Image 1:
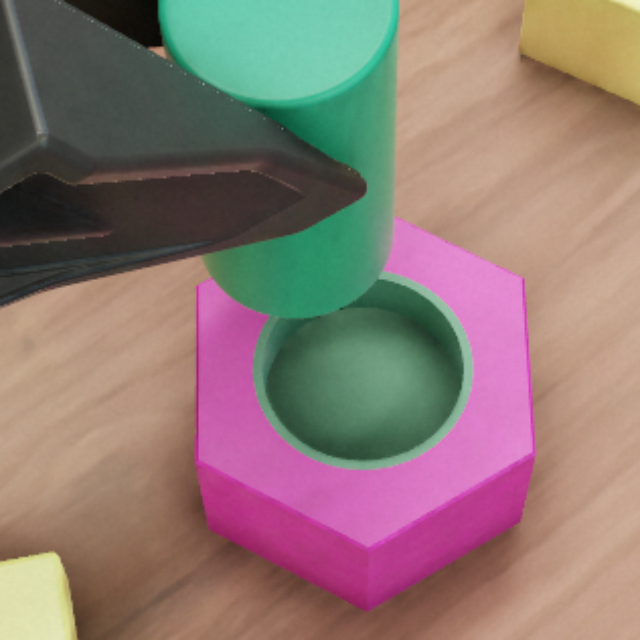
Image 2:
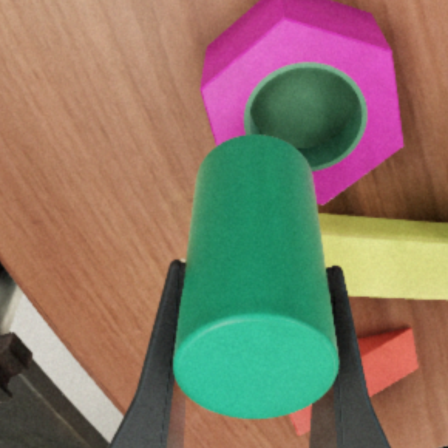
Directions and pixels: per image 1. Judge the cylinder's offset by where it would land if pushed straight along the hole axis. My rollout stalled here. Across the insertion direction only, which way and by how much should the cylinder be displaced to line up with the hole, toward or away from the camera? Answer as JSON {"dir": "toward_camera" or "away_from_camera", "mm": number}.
{"dir": "toward_camera", "mm": 12.3}
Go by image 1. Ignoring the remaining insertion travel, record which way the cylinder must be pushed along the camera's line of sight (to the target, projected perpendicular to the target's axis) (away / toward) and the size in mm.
Toward, 12.3 mm
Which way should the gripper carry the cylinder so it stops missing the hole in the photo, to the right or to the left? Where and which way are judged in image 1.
It should carry it to the right.
